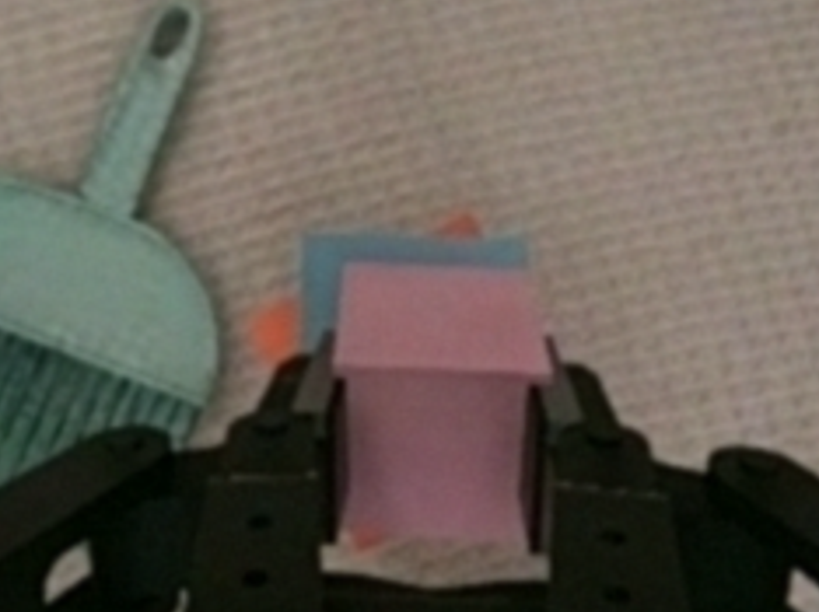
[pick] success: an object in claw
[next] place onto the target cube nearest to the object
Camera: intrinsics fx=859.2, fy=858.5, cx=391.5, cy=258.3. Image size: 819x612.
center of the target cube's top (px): x=414, y=350
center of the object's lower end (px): x=435, y=344
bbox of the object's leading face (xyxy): [345, 261, 530, 420]
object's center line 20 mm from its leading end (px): x=434, y=403
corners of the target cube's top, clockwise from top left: x=301, y=231, x=529, y=238, x=531, y=471, x=292, y=468
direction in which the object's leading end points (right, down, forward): [0.06, -0.44, 0.90]
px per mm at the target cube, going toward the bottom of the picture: 4.6
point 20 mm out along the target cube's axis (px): x=425, y=345
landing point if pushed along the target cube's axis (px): x=426, y=347

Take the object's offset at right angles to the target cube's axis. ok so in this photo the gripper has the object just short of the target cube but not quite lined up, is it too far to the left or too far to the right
too far to the right

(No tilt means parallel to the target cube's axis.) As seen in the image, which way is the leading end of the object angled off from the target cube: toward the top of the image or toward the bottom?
top

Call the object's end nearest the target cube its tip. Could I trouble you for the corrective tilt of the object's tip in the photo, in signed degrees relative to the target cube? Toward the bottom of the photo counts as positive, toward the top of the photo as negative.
+35°

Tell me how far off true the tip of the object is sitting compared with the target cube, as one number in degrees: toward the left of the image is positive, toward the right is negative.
-7°

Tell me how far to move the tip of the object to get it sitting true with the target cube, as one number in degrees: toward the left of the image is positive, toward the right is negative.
7°
